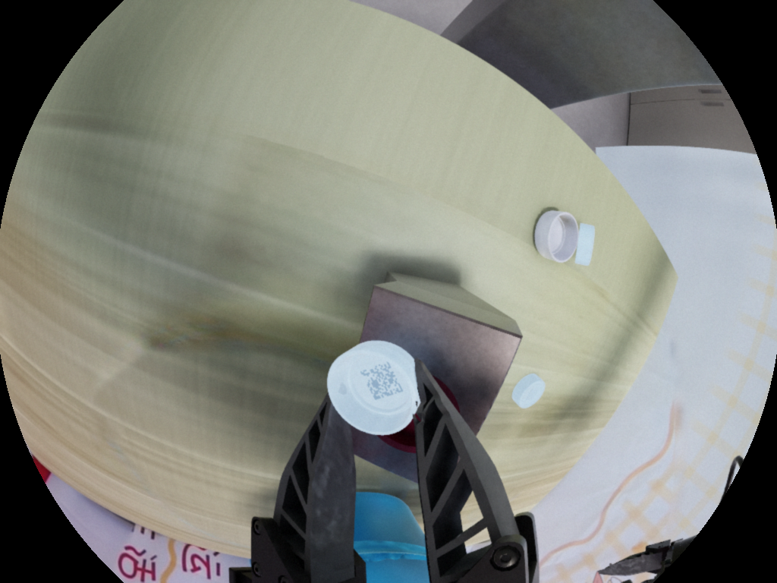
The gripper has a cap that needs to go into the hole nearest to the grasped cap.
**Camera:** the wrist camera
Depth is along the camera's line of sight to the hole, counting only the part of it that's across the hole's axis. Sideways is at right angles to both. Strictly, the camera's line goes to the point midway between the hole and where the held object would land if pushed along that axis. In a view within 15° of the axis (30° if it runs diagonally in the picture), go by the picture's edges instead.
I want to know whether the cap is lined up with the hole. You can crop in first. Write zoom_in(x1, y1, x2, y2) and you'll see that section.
zoom_in(230, 280, 510, 560)
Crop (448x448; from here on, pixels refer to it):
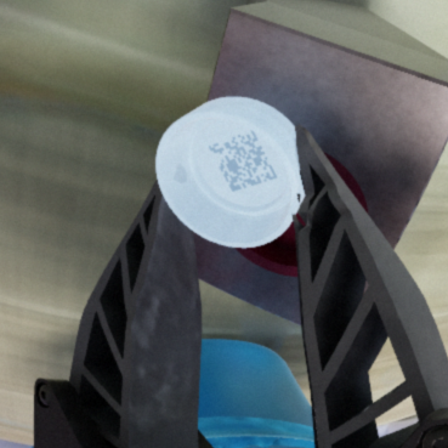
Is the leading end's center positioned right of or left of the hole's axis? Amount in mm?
Left, 16.7 mm
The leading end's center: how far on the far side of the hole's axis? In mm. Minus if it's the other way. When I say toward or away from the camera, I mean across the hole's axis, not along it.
-14.7
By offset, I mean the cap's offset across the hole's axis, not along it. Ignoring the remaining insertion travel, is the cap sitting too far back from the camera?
No.
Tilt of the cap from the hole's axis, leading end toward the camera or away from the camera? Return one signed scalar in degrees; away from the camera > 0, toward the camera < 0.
-1
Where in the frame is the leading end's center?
[244, 160]
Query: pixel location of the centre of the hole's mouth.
[286, 214]
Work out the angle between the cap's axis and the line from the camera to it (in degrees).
33°
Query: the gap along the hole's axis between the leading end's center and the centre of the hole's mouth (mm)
13.6 mm
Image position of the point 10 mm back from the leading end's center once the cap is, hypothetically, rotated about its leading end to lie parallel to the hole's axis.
[226, 178]
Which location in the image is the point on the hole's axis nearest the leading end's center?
[270, 240]
